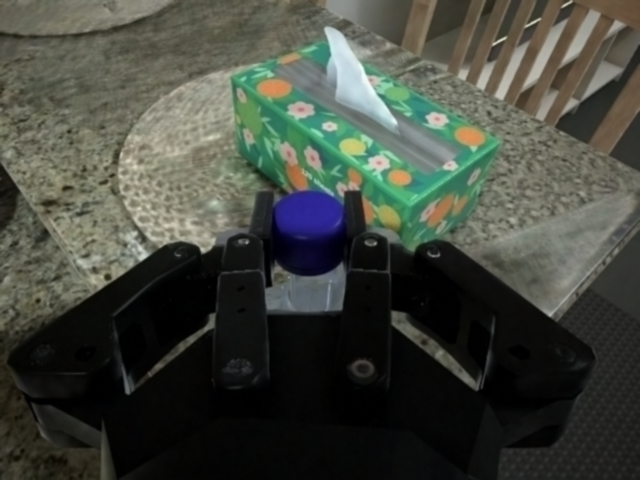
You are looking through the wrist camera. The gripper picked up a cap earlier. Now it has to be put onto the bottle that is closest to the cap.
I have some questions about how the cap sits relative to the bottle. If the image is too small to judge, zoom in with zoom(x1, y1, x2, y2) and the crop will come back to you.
zoom(240, 180, 370, 310)
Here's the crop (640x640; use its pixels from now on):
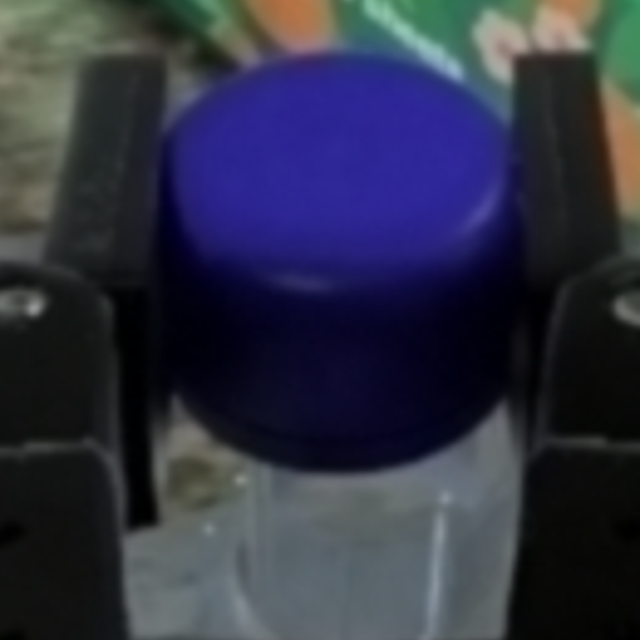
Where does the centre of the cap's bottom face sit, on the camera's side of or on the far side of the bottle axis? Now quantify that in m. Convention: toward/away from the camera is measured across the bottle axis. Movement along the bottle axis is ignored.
far side, 0.0013 m
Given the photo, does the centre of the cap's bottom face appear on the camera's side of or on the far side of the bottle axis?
far side
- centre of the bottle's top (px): (381,449)
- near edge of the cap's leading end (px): (332,478)
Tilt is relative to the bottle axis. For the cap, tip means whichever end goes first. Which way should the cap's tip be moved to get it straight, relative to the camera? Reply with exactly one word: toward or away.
away
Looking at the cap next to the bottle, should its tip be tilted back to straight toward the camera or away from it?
Its tip should be tilted back away from the camera.
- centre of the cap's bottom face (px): (341,341)
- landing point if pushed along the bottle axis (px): (337,435)
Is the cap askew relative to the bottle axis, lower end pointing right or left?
right
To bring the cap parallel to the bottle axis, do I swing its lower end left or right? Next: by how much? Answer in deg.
left, 3°
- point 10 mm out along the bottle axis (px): (386,376)
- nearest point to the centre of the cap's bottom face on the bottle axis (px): (387,356)
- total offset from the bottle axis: 0.0040 m
